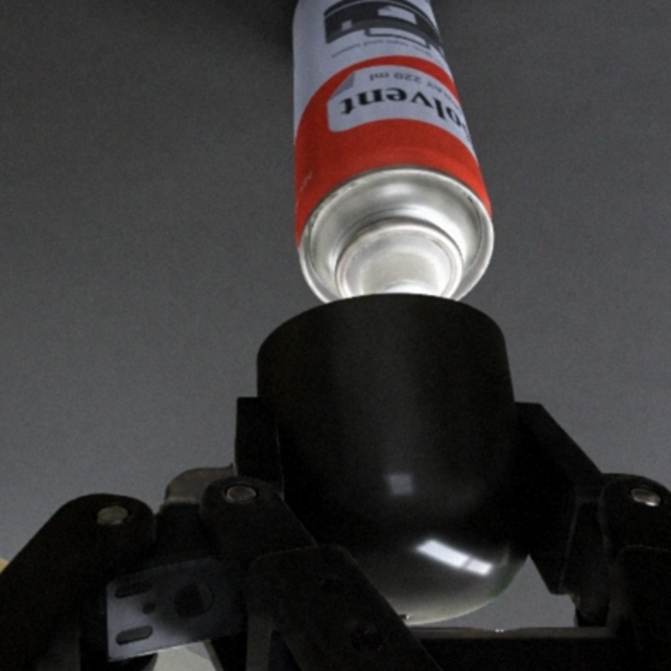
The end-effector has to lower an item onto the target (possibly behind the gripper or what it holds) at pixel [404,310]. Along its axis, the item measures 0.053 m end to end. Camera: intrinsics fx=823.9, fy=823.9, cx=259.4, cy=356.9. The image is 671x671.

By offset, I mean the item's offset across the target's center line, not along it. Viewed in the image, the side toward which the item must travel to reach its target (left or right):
Right
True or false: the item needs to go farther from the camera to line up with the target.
True
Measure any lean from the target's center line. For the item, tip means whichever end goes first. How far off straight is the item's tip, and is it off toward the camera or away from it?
15°, toward the camera
